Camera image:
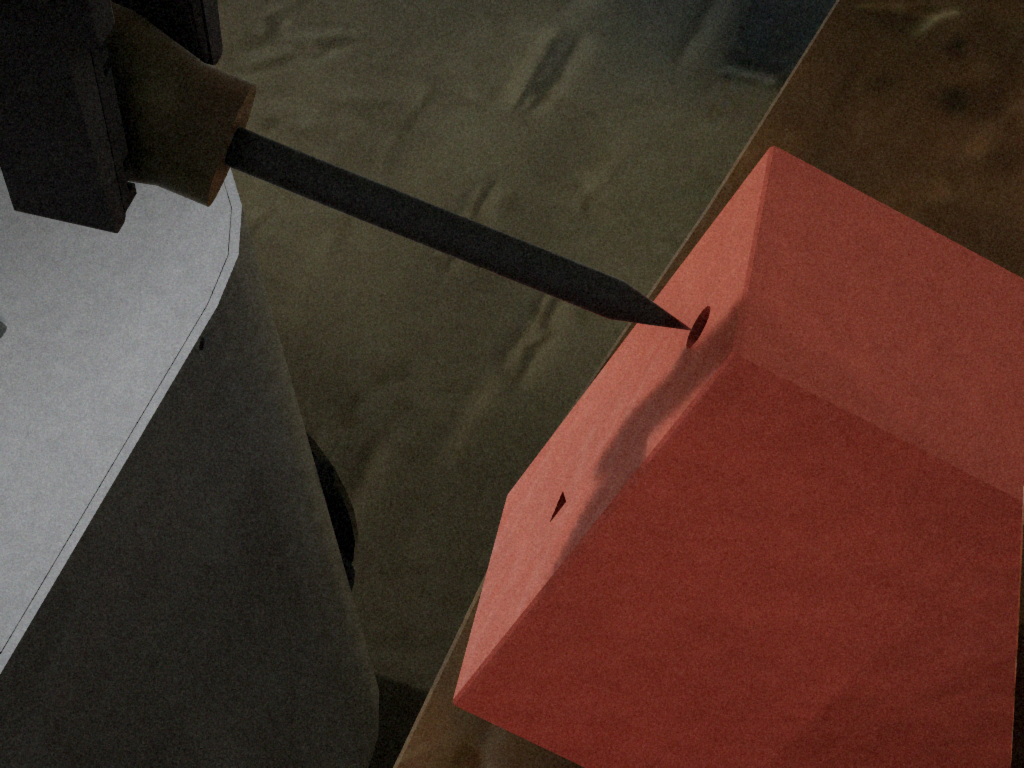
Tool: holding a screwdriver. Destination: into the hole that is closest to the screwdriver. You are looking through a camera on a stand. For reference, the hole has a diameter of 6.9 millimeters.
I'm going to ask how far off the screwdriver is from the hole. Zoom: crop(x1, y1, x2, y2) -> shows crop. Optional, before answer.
crop(530, 180, 790, 440)
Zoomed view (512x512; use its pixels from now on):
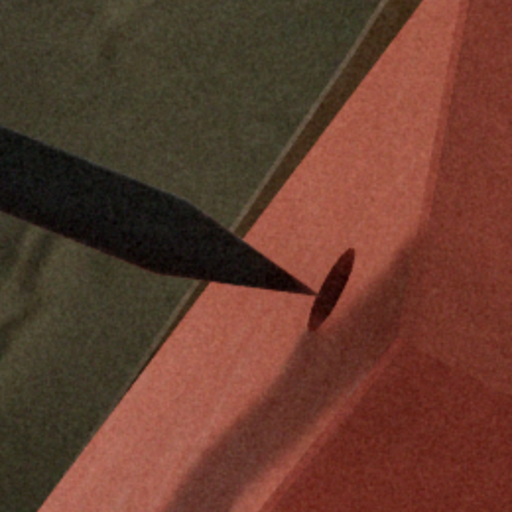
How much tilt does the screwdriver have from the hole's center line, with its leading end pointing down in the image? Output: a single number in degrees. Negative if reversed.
-5.7
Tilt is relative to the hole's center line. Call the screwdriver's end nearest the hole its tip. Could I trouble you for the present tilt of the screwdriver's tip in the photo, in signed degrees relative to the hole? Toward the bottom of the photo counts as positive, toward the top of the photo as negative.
-5.7°
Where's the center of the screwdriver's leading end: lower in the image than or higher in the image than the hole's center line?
lower
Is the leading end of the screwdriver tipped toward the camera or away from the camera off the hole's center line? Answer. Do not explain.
toward
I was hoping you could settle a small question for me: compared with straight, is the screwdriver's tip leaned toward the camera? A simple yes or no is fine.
Yes
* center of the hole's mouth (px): [331, 289]
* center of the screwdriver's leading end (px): [322, 297]
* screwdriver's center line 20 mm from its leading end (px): [69, 196]
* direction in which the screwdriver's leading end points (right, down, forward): [0.93, 0.37, 0.03]
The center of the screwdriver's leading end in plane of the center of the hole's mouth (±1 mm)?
yes
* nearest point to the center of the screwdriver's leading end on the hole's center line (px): [327, 287]
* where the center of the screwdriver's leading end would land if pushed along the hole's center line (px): [327, 299]
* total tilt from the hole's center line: 10.0 deg
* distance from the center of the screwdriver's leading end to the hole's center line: 0.8 mm
